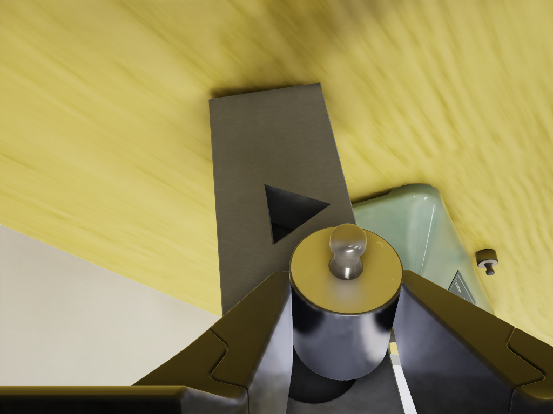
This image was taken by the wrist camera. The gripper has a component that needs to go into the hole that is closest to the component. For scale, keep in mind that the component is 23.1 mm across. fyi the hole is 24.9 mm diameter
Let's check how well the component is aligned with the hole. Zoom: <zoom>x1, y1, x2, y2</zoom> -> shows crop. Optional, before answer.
<zoom>190, 114, 490, 414</zoom>
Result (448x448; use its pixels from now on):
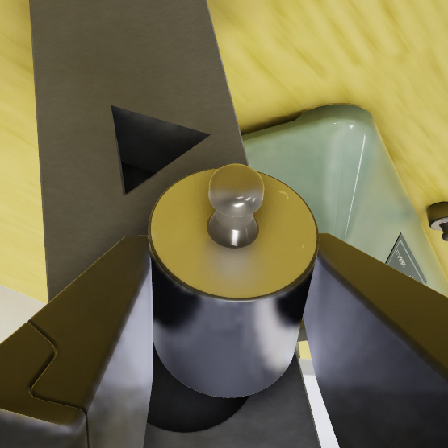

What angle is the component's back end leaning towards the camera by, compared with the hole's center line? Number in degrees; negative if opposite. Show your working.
If it were straight, the component would be seen about 18° from end-on
It's seen about 31° from end-on
Its back end leans 31 - 18 = 13° further from the camera, so its leading end points nearer to the camera
Final answer: -13

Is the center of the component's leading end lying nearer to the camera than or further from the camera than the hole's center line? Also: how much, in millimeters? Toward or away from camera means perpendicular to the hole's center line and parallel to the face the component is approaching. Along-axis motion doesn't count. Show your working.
Leading end at [223, 330], hole at [182, 352]
Gap along the axis ≈ 2.5 mm
Pushed straight in, it lands at [222, 335]
Its miss has a component of 18.3 px further from the camera
Scale that way ≈ 6.01 px/mm
Offset = 18.3 / 6.01 = 3.0 mm
Final answer: 3.0 mm further

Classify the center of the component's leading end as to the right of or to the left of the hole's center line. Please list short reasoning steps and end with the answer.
Leading end at [223, 330], hole at [182, 352]
Gap along the axis ≈ 2.5 mm
Pushed straight in, it lands at [222, 335]
Its miss has a component of 40.0 px to the right
Scale that way ≈ 6.1 px/mm
Offset = 40.0 / 6.1 = 6.6 mm
Final answer: Right

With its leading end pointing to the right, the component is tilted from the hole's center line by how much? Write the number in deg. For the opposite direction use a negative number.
-1

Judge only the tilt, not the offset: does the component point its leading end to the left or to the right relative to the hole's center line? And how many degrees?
1° left

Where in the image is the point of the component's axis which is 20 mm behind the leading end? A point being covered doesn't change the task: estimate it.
[230, 257]

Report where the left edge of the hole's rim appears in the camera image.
[107, 349]

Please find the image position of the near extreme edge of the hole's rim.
[180, 432]

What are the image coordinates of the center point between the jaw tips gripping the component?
[211, 267]

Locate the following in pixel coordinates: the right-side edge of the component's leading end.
[295, 334]

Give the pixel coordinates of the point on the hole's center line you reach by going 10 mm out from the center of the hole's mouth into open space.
[181, 332]

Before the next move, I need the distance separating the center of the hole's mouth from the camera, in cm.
12.2 cm

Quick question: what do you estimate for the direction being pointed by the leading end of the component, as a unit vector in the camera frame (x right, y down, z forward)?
[0.04, 0.71, 0.70]

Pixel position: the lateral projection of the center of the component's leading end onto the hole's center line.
[182, 347]
